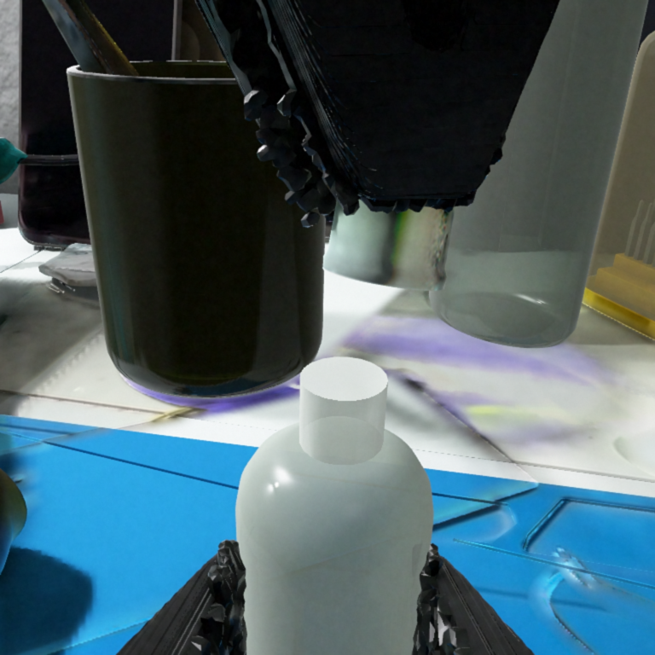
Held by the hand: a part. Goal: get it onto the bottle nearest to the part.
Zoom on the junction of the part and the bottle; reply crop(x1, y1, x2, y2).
crop(230, 160, 520, 450)
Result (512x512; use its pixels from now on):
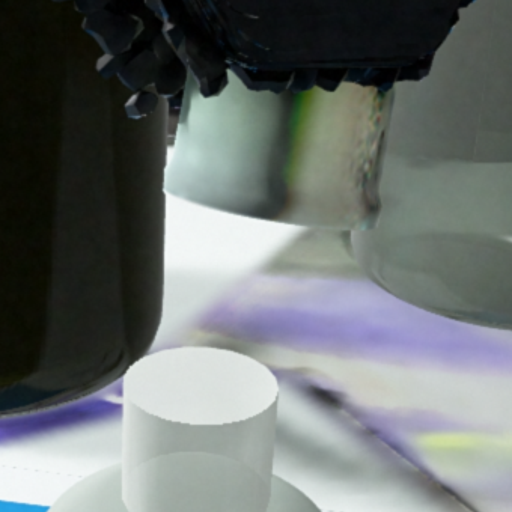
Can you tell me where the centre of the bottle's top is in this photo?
[200, 383]
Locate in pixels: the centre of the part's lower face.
[270, 206]
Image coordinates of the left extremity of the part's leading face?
[161, 189]
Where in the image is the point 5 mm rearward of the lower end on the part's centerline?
[282, 133]
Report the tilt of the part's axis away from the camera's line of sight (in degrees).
83
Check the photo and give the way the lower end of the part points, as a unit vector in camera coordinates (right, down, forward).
[-0.15, 0.97, 0.21]
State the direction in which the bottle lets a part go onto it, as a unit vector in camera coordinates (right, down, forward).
[-0.02, 0.90, 0.43]
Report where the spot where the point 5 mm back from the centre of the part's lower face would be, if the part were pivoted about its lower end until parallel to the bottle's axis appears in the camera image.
[274, 135]
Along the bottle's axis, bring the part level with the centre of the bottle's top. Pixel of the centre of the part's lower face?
[259, 362]
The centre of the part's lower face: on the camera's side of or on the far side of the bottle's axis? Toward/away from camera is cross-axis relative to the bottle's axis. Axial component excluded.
far side
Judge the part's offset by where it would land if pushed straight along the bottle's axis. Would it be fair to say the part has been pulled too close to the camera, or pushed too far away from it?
pushed
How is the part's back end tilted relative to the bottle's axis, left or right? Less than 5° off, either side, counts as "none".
right
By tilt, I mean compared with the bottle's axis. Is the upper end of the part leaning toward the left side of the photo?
No
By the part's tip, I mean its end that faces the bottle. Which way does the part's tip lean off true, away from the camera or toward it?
Toward
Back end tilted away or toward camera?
away
